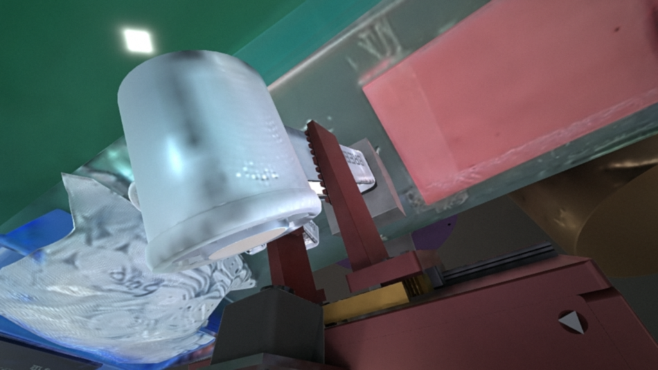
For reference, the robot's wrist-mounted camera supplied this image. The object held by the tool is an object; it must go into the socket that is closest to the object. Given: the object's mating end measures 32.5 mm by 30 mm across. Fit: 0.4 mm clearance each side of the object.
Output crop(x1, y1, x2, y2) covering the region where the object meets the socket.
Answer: crop(200, 40, 430, 270)
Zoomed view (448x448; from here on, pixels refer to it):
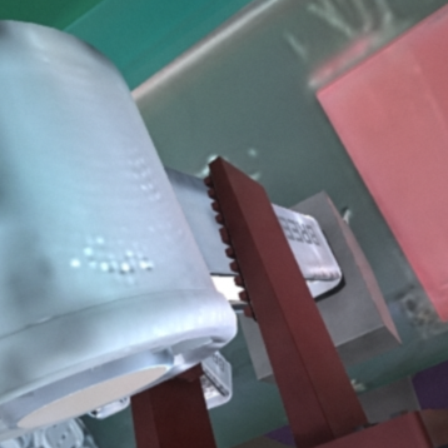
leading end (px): (298, 262)
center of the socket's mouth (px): (303, 270)
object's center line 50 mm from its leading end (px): (238, 255)
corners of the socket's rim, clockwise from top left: (262, 254), (321, 223), (348, 287), (284, 317)
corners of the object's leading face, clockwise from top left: (255, 246), (312, 211), (346, 281), (285, 312)
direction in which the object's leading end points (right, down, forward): [0.48, 0.01, 0.88]
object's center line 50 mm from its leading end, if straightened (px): (246, 212)
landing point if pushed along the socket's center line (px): (307, 271)
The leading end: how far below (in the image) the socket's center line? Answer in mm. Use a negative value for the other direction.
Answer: 1
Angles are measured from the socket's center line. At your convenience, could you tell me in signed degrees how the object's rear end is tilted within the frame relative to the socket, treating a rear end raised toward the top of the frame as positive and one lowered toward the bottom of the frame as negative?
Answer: -16°
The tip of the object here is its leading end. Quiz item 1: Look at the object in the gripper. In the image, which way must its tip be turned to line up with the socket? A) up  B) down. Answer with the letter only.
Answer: B
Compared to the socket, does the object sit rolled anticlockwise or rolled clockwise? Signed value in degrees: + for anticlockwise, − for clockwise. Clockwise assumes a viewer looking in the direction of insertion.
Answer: 0
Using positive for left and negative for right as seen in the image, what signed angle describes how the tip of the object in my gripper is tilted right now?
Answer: -4°
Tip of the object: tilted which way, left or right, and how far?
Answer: 4° to the right
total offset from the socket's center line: 2 mm
